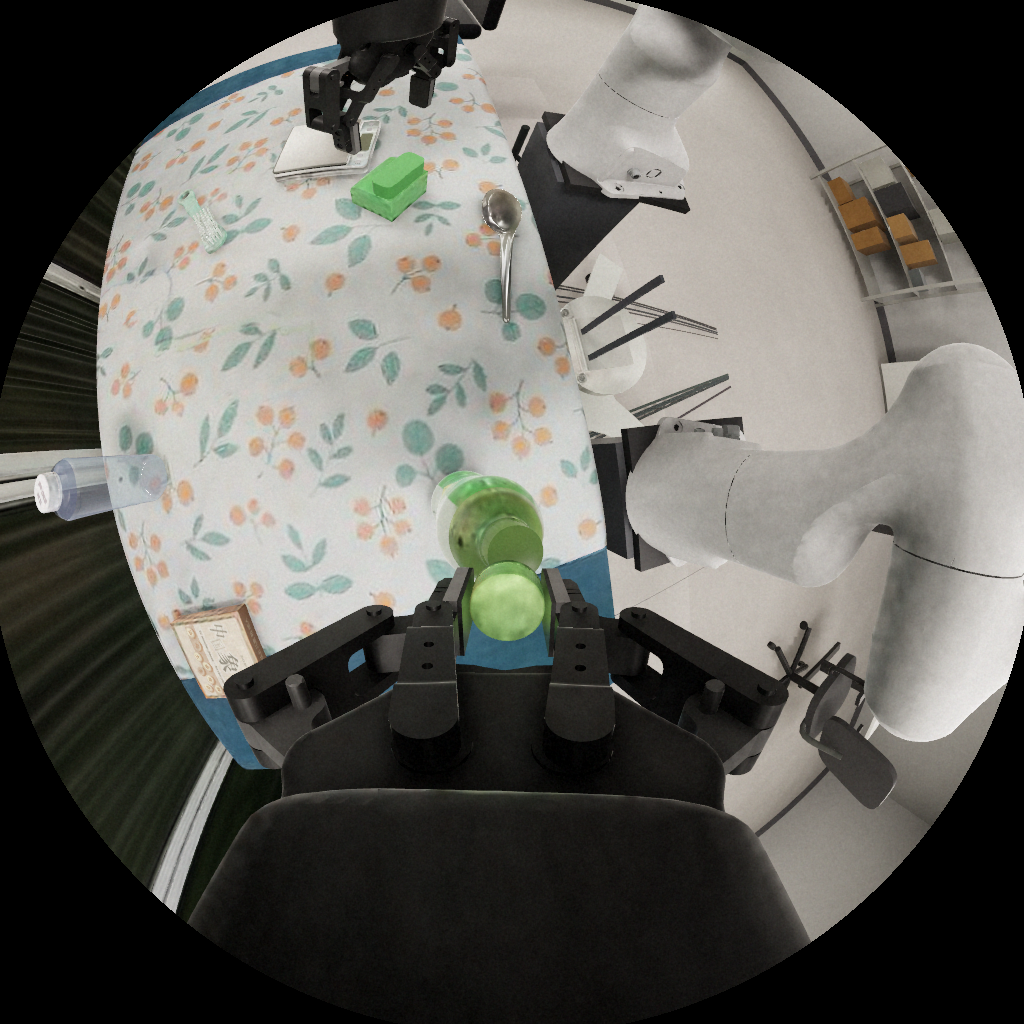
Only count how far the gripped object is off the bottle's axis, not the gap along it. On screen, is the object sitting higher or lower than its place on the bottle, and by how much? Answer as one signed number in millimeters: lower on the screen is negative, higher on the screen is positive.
-16.3 mm
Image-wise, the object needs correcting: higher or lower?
Higher
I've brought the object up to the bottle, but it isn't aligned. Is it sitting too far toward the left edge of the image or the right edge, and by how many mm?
The left edge, 4.7 mm
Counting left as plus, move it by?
-4.7 mm
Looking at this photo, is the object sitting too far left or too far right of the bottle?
It's sitting too far left.
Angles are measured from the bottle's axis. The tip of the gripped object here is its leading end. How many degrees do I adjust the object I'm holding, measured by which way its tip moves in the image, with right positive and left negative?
-14°
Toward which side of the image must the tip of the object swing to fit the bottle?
Left
